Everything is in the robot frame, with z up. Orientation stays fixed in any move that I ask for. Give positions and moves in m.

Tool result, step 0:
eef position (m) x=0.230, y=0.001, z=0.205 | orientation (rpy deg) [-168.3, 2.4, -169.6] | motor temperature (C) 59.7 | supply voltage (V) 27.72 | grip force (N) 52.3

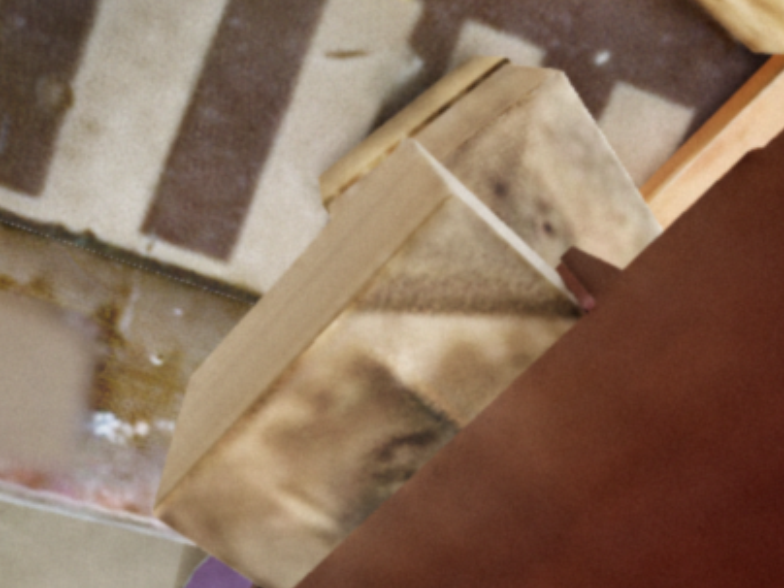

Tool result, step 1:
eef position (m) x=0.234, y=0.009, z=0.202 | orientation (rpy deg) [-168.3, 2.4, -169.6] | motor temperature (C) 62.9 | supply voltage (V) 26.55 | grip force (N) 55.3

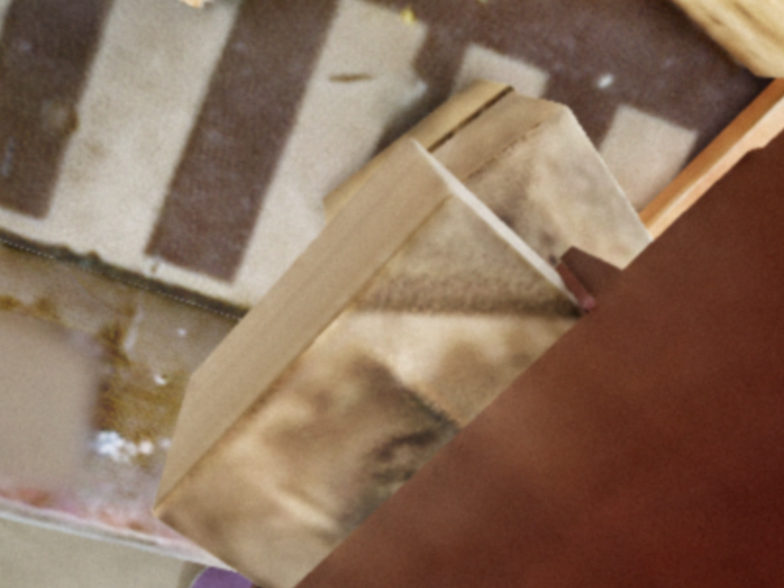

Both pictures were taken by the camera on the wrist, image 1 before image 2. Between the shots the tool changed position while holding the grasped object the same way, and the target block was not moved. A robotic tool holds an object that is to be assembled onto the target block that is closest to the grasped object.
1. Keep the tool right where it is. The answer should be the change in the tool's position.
x=0.000, y=0.000, z=0.000
